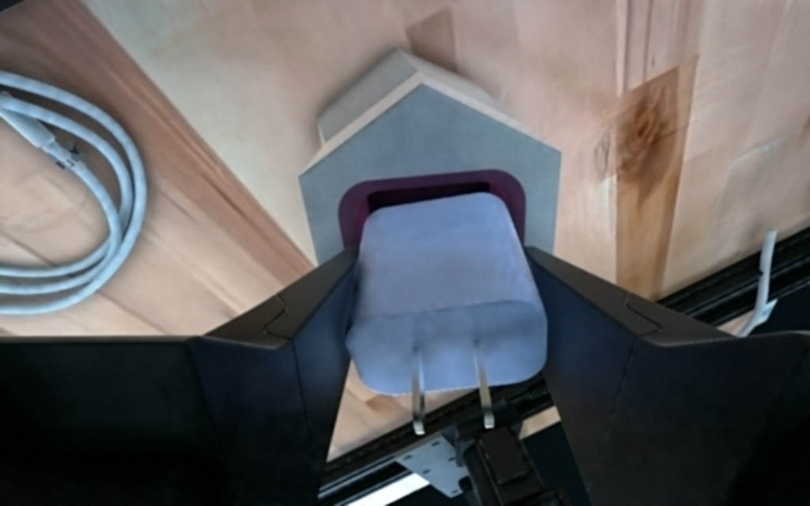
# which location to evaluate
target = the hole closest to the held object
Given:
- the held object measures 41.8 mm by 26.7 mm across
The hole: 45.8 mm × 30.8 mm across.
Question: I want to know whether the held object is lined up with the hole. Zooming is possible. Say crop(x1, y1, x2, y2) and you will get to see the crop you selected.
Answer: crop(220, 126, 600, 506)
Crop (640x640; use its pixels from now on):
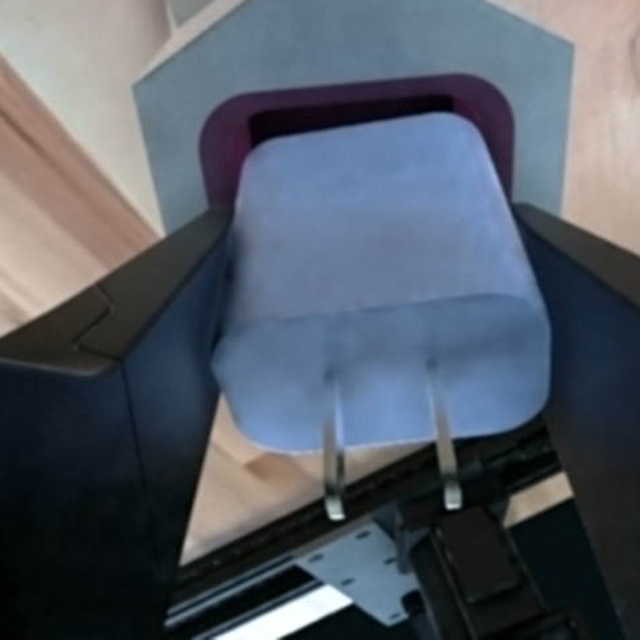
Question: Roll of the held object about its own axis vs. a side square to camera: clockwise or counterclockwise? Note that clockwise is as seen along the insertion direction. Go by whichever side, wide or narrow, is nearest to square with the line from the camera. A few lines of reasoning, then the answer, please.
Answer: Across its leading end, its midline runs from (250, 207) to (484, 172)
Square to the camera, that would run from (248, 201) to (484, 179)
So it's rolled about 4° counterclockwise
Answer: Counterclockwise
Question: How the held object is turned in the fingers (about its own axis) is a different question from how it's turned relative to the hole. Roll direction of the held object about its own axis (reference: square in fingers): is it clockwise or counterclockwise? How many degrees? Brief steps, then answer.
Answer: Across its leading end, its midline runs from (250, 207) to (484, 172)
Square in the fingers, that would run from (247, 191) to (483, 189)
So it's rolled about 10° counterclockwise
Answer: Counterclockwise, 10°
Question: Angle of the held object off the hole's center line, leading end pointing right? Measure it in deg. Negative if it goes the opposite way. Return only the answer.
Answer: 2
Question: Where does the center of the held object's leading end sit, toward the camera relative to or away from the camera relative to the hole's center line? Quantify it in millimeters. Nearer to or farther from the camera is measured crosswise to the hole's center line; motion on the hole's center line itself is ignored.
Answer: Toward, 0.1 mm
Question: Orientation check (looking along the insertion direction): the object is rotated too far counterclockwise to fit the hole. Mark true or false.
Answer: True
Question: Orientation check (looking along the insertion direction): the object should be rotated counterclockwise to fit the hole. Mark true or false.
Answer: False
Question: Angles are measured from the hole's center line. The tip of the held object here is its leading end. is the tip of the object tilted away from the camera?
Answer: no
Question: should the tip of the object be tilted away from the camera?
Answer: yes
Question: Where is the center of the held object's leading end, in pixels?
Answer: (365, 190)
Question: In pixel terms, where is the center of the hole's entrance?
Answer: (357, 182)
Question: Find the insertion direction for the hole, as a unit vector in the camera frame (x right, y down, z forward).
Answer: [0.01, -0.46, 0.89]
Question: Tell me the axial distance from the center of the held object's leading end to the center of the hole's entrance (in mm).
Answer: 3.7 mm
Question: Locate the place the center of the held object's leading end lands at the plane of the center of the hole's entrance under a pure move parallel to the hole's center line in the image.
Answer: (364, 181)
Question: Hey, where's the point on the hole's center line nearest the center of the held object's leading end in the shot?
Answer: (359, 191)
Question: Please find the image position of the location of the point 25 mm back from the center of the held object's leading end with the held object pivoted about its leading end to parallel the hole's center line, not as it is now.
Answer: (376, 265)
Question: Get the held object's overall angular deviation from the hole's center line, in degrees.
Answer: 9°
